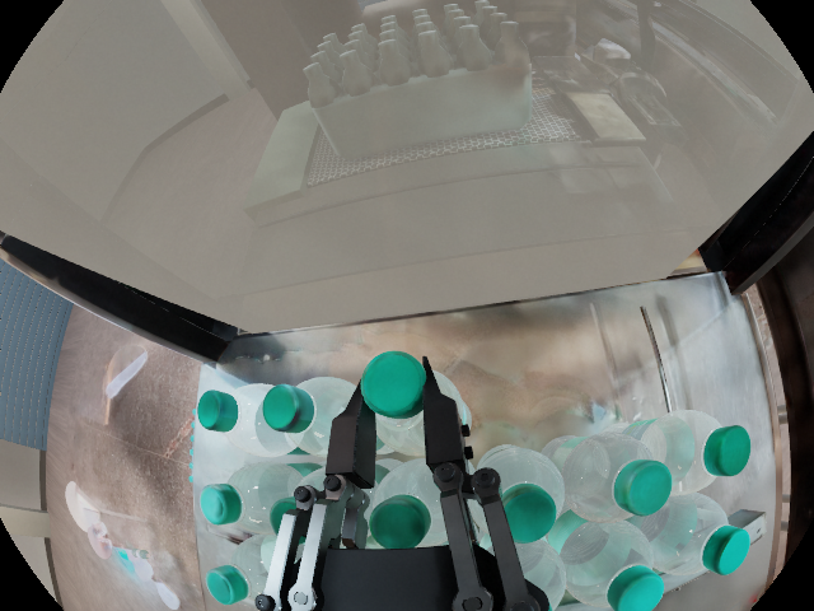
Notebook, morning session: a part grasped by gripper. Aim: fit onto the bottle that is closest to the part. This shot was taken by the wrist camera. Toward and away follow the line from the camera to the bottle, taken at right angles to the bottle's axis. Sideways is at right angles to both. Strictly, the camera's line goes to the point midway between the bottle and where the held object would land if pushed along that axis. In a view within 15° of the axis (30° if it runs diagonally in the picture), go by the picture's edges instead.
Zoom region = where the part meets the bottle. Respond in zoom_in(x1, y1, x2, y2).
zoom_in(330, 320, 470, 460)
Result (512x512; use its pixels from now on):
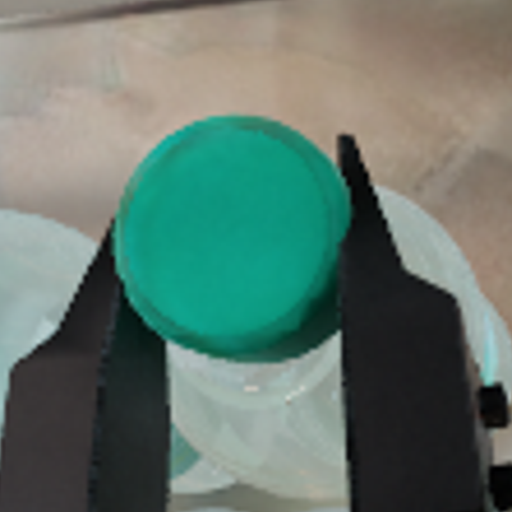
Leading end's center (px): [261, 251]
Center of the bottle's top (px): [225, 299]
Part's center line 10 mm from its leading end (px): [241, 240]
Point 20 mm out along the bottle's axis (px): [182, 280]
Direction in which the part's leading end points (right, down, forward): [0.24, 0.39, 0.89]
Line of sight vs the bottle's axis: 18°
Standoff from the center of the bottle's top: 16 mm
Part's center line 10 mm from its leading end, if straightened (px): [241, 239]
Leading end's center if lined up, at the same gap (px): [192, 285]
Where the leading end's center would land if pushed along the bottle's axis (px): [288, 268]

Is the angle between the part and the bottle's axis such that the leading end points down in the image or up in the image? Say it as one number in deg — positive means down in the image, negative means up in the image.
-1

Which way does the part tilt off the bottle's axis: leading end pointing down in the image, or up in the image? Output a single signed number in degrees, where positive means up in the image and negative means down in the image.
1

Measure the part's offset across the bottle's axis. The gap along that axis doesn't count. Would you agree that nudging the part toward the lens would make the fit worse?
Yes

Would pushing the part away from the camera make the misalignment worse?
No

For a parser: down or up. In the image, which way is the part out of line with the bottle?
up

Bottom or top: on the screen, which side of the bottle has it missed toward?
top

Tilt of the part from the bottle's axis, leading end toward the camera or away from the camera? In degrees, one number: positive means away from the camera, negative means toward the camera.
0
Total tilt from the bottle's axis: 1°
